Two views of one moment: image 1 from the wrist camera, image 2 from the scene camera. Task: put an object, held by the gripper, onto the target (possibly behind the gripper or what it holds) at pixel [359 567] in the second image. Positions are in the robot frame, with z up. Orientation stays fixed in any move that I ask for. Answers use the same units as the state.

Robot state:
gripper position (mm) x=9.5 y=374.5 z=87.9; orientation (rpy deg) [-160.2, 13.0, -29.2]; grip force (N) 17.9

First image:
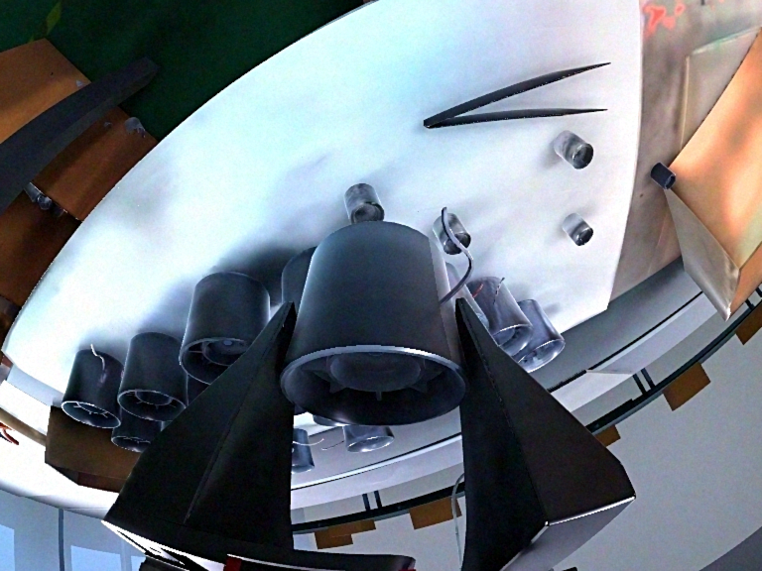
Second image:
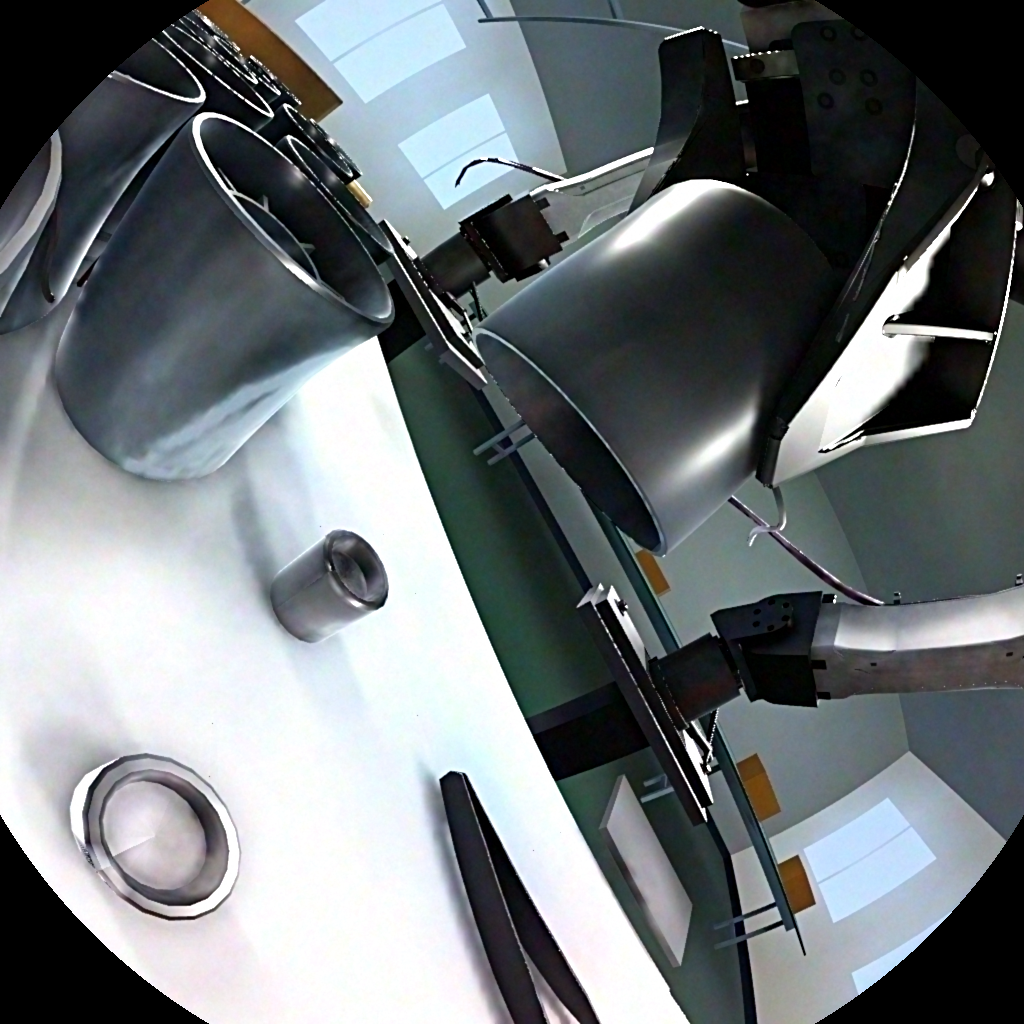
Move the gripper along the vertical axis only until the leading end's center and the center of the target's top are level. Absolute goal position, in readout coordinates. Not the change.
x=9.5 y=374.5 z=43.3
